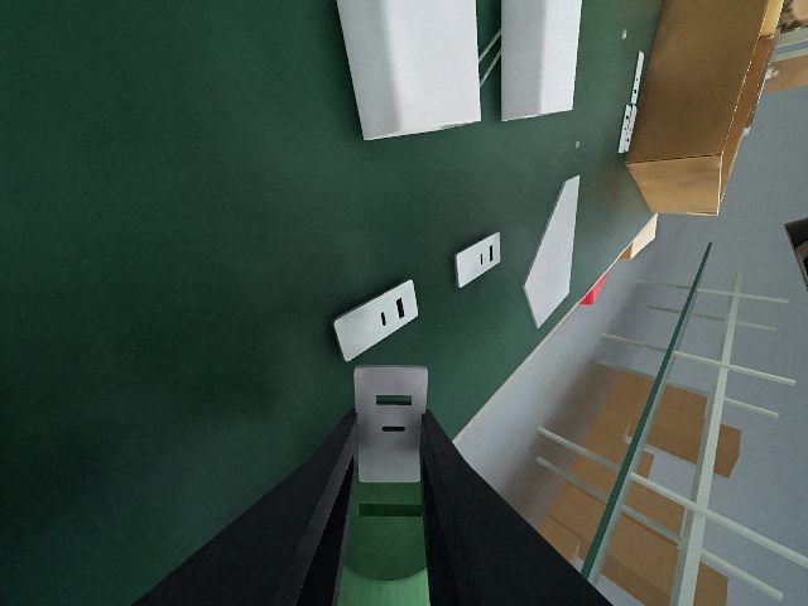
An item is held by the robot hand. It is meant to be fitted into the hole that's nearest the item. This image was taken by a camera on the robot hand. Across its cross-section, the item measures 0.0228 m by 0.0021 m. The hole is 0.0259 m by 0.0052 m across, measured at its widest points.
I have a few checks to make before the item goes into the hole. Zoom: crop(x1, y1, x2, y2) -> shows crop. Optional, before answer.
crop(250, 310, 540, 600)
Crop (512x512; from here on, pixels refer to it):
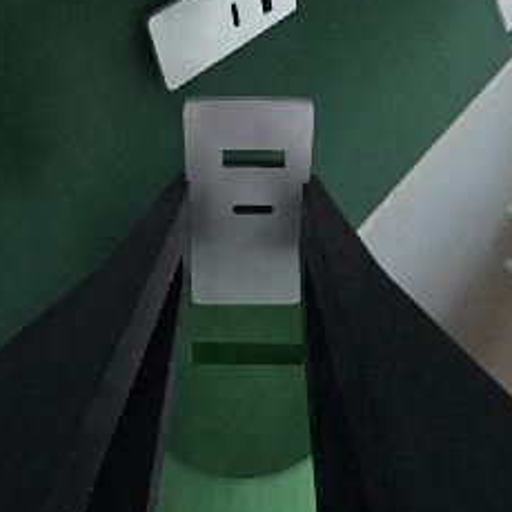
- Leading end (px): x=246, y=299
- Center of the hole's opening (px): x=246, y=353
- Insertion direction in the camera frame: [-0.01, 0.96, 0.29]
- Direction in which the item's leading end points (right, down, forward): [-0.03, 0.92, 0.40]
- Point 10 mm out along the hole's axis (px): x=246, y=318
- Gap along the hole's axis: 18 mm
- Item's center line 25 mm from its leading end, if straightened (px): x=245, y=200
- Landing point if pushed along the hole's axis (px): x=247, y=364
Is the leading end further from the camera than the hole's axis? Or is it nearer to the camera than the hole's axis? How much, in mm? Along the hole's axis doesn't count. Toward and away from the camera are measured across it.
3 mm nearer
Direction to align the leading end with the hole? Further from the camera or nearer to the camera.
Further
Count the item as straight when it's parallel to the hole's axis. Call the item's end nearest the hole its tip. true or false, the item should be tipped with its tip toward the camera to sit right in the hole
true
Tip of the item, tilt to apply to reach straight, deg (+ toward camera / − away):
7°
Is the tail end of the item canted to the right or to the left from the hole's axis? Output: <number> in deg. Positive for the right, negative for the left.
1
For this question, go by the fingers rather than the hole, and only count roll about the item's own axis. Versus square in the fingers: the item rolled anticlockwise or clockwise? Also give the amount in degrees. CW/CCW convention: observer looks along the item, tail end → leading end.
1° anticlockwise
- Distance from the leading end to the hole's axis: 3 mm
